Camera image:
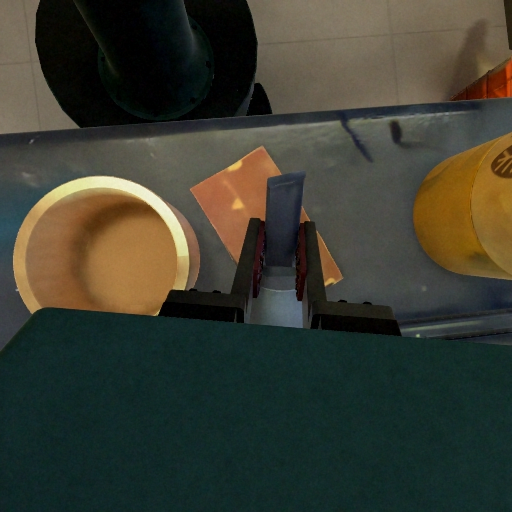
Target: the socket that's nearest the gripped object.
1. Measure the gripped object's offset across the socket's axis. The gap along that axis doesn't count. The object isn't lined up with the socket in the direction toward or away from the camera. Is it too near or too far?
Too far

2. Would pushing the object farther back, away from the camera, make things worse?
Yes

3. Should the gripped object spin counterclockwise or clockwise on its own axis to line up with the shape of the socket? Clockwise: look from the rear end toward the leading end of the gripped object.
Counterclockwise

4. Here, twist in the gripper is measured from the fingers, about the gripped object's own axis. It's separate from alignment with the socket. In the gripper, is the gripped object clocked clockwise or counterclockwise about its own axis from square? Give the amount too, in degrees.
Clockwise, 0.1 degrees

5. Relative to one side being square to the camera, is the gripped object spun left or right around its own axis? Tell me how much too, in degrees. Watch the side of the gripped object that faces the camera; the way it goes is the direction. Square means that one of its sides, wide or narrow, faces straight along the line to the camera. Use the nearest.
Right, 0.8 degrees

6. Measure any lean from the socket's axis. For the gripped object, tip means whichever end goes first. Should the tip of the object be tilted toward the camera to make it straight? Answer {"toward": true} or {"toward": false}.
{"toward": true}

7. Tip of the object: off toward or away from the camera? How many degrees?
Away, 9.8°
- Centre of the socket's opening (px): (279, 271)
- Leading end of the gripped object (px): (278, 263)
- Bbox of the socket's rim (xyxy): [261, 267, 297, 276]
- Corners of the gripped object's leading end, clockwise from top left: (263, 257), (294, 260), (294, 269), (262, 267)
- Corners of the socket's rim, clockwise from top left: (261, 267), (294, 267), (297, 276), (263, 276)
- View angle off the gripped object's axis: 50.3 degrees
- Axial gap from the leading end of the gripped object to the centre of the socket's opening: 3.1 mm
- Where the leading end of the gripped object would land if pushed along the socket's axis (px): (278, 268)
